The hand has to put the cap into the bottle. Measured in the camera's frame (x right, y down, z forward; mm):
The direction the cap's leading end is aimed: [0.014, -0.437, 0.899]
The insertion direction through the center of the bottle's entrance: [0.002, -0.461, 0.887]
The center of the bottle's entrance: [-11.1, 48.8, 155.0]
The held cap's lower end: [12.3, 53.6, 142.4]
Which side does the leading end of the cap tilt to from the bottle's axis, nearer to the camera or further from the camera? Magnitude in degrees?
Further, 2°

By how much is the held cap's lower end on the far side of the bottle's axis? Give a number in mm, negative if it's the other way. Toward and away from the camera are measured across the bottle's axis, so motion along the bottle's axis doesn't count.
-1.4

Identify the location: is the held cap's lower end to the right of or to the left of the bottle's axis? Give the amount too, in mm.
Right, 23.4 mm

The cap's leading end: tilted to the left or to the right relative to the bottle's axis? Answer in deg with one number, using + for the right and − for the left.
1
